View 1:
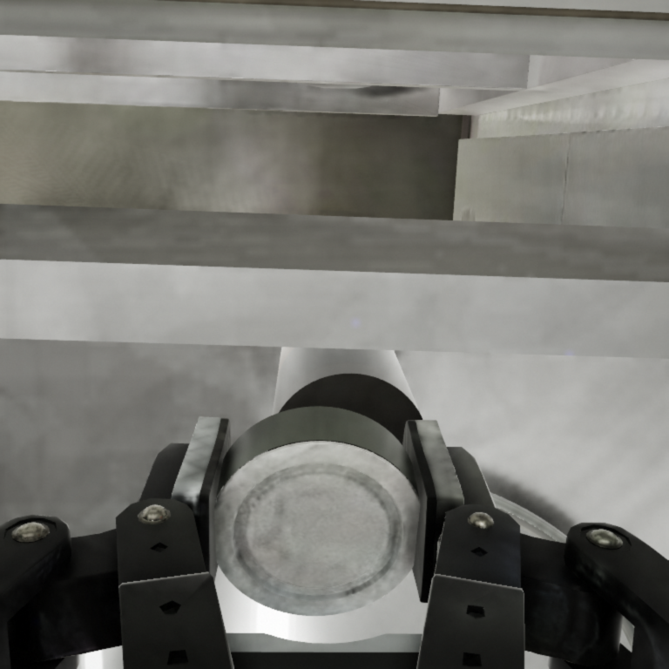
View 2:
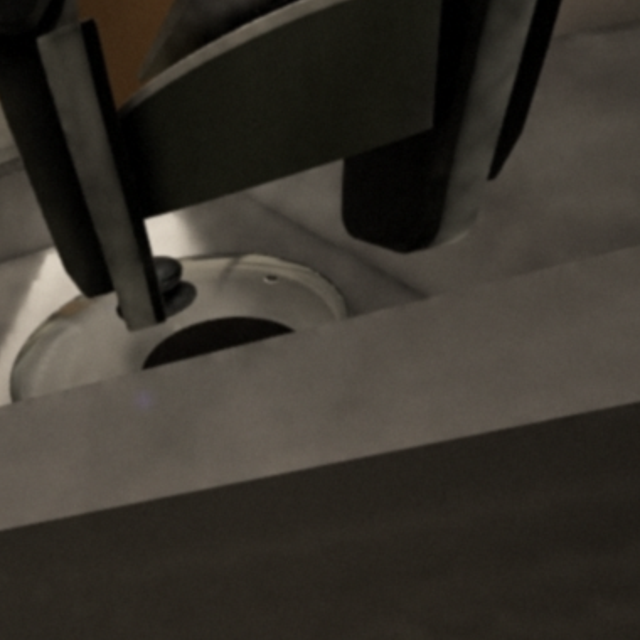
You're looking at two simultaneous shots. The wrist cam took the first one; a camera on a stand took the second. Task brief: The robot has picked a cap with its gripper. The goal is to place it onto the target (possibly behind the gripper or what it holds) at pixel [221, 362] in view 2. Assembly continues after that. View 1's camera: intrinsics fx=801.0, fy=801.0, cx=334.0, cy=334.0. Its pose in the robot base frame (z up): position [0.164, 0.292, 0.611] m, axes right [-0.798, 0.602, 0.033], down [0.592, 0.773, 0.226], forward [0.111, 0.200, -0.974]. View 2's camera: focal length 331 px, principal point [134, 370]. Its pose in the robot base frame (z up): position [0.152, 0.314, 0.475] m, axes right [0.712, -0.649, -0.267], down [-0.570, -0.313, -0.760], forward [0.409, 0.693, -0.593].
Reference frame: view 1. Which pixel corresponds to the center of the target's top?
[348, 450]

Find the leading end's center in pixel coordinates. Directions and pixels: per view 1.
[316, 493]

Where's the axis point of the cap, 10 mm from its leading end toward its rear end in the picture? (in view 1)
[317, 525]

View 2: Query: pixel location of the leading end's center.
[258, 181]

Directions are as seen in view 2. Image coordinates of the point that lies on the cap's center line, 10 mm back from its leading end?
[249, 103]

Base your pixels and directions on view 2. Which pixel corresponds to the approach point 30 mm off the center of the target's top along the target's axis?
[203, 236]

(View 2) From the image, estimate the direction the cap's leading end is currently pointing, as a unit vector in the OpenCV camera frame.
[0.28, 0.86, 0.41]

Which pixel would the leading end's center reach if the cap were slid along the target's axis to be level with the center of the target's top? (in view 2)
[266, 366]

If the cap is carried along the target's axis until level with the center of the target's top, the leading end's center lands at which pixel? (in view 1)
[314, 429]

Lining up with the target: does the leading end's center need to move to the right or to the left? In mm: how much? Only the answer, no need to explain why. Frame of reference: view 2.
Left, 10 mm

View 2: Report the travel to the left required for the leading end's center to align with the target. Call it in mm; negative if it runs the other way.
10

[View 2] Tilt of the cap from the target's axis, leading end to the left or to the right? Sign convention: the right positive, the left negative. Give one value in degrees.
4

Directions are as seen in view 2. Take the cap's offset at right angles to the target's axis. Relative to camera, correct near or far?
Far

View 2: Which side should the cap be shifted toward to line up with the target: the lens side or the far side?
the far side

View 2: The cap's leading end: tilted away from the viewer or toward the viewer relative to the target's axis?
Toward

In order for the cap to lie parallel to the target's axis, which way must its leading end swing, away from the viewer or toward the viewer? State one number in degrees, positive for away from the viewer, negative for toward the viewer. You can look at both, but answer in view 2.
11

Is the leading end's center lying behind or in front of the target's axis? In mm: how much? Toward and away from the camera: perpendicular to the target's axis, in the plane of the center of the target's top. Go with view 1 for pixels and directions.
In front, 6 mm

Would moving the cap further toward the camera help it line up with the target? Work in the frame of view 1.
No

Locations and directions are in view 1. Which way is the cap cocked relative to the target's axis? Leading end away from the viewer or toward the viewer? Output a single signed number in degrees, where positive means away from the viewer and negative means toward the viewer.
-12

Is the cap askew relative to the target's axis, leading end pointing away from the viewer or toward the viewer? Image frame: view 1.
Toward
